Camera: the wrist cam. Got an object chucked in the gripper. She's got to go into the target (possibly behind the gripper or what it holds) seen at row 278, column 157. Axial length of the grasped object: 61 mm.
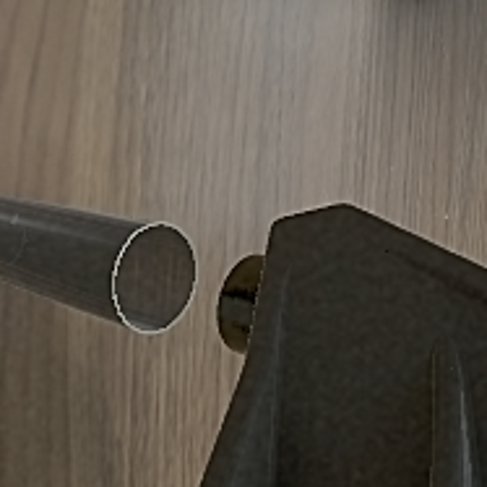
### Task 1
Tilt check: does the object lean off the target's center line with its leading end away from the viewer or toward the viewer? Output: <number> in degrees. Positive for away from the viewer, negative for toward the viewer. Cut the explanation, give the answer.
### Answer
-3

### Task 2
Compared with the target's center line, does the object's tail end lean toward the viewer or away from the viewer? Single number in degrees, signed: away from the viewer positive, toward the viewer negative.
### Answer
3

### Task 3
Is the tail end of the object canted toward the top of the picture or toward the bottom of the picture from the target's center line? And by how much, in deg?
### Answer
0 degrees

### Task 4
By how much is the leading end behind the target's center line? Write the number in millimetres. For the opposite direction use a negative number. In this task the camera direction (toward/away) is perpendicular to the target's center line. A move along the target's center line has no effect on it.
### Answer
4.2

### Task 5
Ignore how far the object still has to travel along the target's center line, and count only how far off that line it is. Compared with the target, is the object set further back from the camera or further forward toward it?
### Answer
Further back

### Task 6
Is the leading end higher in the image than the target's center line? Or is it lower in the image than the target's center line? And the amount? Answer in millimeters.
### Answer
Lower, 0.3 mm
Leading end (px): (248, 303)
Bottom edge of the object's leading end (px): (236, 353)
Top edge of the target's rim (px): (170, 226)
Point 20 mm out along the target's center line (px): (245, 301)
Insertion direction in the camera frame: [-0.85, -0.13, 0.51]
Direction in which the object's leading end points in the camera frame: [-0.87, -0.15, 0.46]

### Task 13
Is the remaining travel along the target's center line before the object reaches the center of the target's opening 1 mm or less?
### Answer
No
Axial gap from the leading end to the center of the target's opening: 17.1 mm
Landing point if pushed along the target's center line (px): (174, 284)
